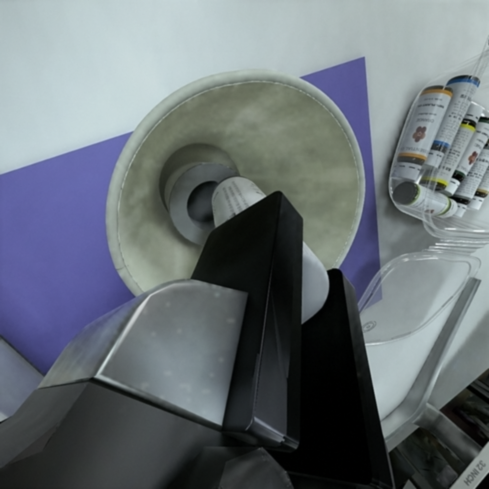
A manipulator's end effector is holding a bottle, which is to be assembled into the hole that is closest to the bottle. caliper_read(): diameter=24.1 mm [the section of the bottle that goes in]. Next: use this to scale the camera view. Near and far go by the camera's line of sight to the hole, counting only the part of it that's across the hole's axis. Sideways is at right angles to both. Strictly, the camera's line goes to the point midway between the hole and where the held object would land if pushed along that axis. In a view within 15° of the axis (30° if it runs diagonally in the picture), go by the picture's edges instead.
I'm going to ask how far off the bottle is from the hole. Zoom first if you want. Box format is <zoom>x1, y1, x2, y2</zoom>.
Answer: <zoom>140, 110, 290, 260</zoom>
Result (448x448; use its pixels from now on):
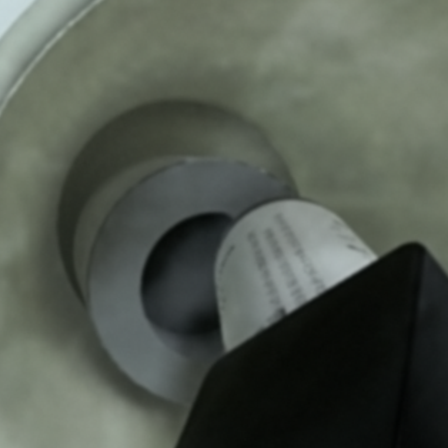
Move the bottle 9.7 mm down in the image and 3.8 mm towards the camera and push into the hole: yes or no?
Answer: No. Tilt the bottle's back end 11° up in the image and 6° away from the camera, pivoting on its leading end. Then make that move, and push it straight in.
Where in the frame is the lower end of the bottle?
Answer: [285, 266]
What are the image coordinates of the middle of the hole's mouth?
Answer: [217, 290]
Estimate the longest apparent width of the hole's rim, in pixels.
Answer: 152 px
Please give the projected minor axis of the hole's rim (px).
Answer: 146 px
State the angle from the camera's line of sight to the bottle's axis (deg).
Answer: 16°
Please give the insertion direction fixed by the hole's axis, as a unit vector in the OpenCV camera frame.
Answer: [-0.35, -0.32, 0.88]
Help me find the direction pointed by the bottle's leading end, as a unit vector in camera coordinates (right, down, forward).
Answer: [-0.17, -0.43, 0.89]
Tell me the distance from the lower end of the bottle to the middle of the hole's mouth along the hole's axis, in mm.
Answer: 14.6 mm
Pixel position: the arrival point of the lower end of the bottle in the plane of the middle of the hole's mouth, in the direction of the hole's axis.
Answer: [260, 254]
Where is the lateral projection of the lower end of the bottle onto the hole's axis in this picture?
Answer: [237, 305]
